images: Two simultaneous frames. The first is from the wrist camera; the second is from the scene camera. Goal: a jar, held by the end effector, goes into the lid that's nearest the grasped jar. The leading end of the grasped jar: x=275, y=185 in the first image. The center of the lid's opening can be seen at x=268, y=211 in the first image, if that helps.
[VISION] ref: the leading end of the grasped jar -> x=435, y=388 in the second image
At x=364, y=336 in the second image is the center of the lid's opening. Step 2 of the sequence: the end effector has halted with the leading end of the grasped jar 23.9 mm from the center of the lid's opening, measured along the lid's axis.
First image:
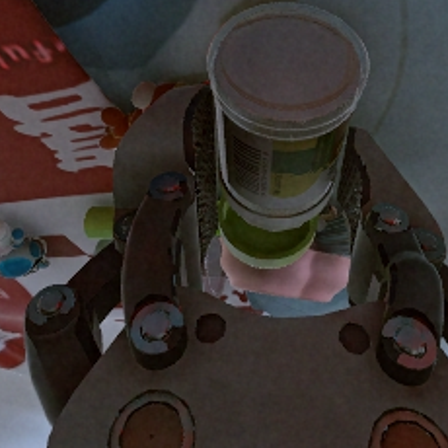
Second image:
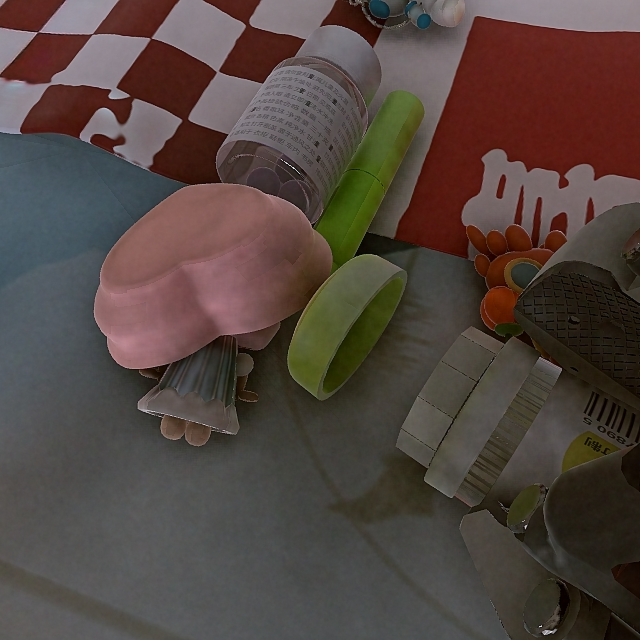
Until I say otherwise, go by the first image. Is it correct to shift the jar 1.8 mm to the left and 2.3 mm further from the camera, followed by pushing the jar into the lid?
No. Tilt the jar's back end 6° further from the camera, pivoting on its leading end. Then make that move, and push it straight in.
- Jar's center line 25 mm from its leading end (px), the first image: x=278, y=151
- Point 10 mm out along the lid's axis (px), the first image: x=269, y=198
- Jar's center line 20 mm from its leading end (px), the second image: x=505, y=431
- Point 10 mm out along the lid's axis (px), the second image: x=393, y=356
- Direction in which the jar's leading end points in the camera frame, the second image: [-0.79, -0.49, 0.38]
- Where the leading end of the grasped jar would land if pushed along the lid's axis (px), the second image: x=360, y=338
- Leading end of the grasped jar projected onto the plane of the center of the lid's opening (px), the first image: x=272, y=216
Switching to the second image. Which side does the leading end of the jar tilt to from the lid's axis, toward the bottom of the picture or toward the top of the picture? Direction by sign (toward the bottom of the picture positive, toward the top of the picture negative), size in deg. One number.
2
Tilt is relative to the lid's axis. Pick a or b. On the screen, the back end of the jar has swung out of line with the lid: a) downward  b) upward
b
